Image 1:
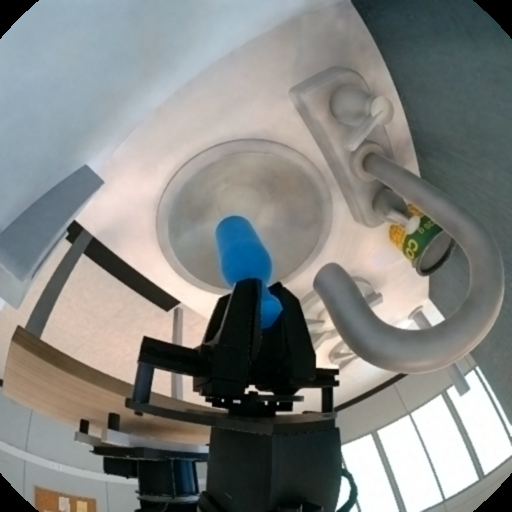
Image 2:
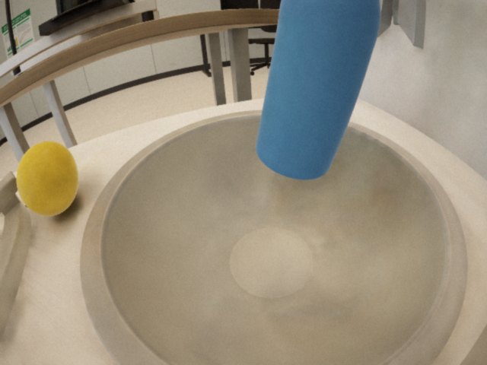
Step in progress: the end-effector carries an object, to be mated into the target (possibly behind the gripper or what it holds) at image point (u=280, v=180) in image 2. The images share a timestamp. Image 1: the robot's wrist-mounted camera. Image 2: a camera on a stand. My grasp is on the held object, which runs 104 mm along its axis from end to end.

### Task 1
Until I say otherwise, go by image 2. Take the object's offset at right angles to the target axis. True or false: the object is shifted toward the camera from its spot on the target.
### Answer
False
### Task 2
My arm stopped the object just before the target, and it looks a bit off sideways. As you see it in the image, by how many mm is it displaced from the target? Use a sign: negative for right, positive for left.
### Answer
-5 mm
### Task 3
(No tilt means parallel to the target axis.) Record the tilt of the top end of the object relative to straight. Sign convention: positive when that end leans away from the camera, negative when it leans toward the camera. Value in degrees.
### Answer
-3°
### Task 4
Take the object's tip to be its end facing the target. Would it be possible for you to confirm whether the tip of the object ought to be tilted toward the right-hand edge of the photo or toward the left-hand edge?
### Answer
It ought to be tilted toward the right-hand edge.
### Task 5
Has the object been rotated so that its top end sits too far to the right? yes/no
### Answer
yes
